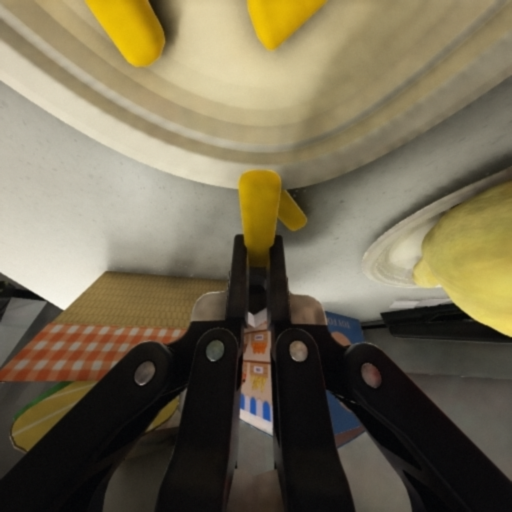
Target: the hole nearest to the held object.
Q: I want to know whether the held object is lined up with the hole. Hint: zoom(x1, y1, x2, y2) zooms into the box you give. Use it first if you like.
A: zoom(170, 180, 330, 340)
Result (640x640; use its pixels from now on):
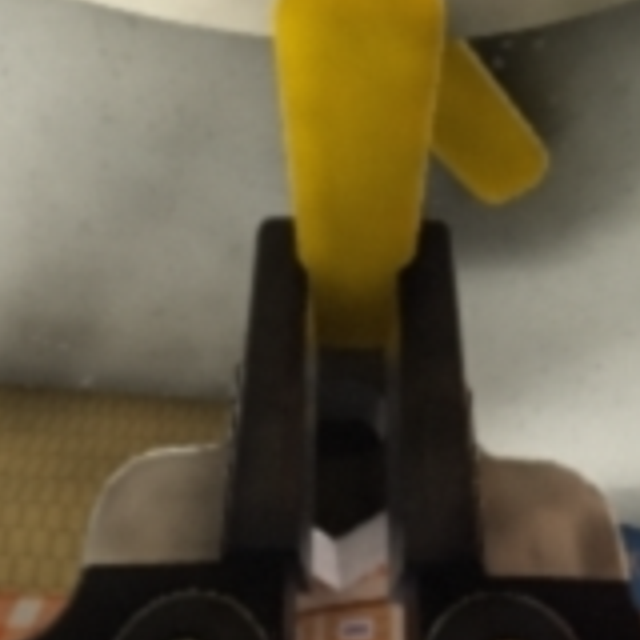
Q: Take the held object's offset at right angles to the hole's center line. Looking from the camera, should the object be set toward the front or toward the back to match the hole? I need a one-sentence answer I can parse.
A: It should be set toward the front.
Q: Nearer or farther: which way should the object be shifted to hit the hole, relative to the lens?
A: Nearer
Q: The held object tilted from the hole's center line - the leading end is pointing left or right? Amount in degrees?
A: 0 degrees
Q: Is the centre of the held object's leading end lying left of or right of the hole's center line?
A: right
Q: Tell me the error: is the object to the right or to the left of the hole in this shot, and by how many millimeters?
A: To the right, 3.0 millimeters
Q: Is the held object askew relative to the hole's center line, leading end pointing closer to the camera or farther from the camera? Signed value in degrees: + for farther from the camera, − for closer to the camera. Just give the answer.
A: -1
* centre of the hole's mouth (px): (335, 416)
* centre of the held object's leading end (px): (355, 325)
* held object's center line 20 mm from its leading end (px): (356, 223)
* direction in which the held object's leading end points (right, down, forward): [0.01, 0.55, 0.83]
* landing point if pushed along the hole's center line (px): (355, 363)
